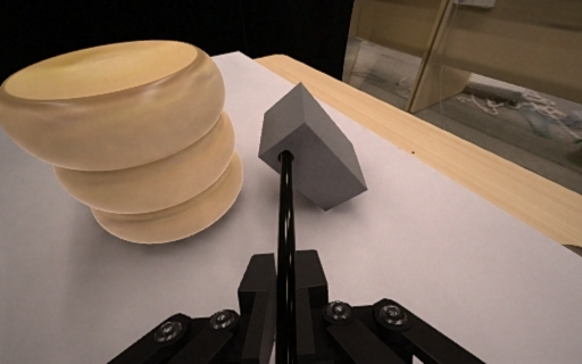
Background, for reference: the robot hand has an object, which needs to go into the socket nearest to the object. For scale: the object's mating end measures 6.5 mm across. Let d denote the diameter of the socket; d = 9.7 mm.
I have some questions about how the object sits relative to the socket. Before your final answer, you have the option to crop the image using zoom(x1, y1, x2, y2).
zoom(230, 100, 350, 220)
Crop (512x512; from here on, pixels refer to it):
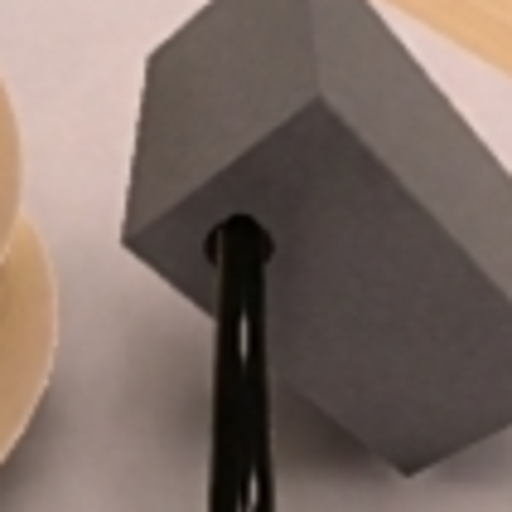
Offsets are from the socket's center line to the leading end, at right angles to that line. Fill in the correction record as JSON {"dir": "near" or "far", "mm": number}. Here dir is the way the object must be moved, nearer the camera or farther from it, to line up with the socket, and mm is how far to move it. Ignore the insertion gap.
{"dir": "far", "mm": 7}
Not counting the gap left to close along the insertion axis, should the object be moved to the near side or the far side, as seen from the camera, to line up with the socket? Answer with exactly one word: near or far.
far
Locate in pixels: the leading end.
(240, 221)
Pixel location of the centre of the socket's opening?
(238, 247)
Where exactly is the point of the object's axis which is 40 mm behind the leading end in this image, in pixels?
(242, 460)
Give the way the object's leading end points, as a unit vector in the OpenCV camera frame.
[-0.02, -0.69, 0.72]
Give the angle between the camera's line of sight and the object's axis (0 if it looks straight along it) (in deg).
36°
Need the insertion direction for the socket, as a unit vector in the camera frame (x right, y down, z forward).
[-0.01, -0.70, 0.72]
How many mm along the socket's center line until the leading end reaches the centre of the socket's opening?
4 mm
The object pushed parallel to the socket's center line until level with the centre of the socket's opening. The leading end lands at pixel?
(240, 204)
